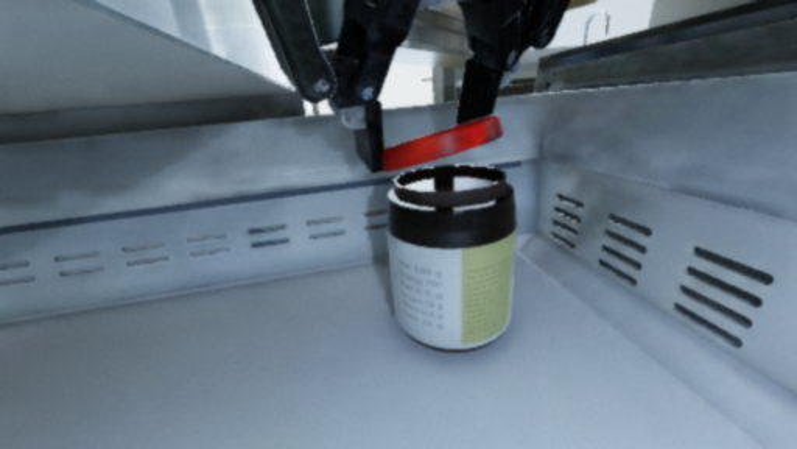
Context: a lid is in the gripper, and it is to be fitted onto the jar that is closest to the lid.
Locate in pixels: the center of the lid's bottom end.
(440, 153)
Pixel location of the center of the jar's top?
(448, 175)
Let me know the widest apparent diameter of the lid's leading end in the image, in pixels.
126
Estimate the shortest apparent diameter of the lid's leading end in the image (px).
8
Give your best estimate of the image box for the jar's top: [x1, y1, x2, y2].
[393, 164, 506, 190]
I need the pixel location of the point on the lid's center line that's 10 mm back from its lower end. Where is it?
(435, 134)
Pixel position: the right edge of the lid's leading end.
(502, 135)
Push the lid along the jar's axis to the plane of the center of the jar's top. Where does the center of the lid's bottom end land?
(440, 172)
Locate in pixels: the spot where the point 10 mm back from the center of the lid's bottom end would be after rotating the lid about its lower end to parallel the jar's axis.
(439, 134)
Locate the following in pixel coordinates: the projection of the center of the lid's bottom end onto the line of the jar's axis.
(448, 155)
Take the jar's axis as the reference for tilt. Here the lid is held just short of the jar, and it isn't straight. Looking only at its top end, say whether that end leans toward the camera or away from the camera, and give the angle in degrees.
Away from the camera, 5°
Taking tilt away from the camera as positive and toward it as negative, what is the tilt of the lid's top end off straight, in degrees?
+5°
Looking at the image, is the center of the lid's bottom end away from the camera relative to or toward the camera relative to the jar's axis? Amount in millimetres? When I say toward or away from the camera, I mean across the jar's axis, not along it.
Hard to tell from this view: somewhere between 3 mm away and 18 mm away. A closer look or another angle would help.
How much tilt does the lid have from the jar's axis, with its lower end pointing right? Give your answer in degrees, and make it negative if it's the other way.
13
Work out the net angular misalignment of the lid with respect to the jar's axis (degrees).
14
